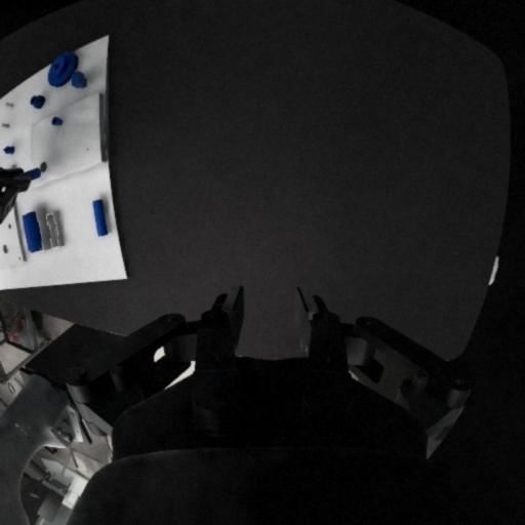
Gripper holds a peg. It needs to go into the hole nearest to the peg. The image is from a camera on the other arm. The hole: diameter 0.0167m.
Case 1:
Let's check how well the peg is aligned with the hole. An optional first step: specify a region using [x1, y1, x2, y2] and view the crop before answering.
[0, 110, 110, 220]
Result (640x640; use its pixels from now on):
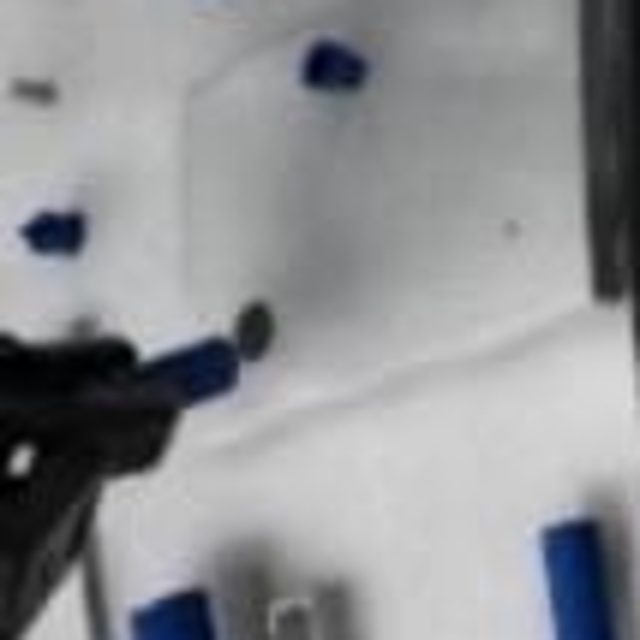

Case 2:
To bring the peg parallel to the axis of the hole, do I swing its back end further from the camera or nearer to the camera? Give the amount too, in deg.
Unclear from this view: probably between 28 degrees nearer and 6 degrees further. I'd look again from closer, or from another side.

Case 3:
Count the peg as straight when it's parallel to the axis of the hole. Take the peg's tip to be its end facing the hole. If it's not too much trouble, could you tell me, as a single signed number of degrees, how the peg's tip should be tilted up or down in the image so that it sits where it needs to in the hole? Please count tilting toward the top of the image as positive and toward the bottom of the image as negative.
-15°

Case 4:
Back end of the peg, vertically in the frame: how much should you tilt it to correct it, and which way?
15°, up

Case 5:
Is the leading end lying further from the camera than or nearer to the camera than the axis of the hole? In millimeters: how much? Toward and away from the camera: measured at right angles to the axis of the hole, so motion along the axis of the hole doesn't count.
Unclear from this view: probably between 1 mm nearer and 11 mm further. A closer look or another angle would help.

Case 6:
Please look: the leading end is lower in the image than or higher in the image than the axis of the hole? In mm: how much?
9 mm lower

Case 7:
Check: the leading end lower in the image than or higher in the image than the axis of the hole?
lower

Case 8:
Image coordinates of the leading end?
(222, 364)

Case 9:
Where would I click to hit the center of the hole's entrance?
(253, 332)

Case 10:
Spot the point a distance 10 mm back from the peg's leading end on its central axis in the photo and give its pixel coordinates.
(195, 374)

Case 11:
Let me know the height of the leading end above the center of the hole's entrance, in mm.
9

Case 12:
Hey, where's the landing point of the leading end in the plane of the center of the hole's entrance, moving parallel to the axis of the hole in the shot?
(245, 364)
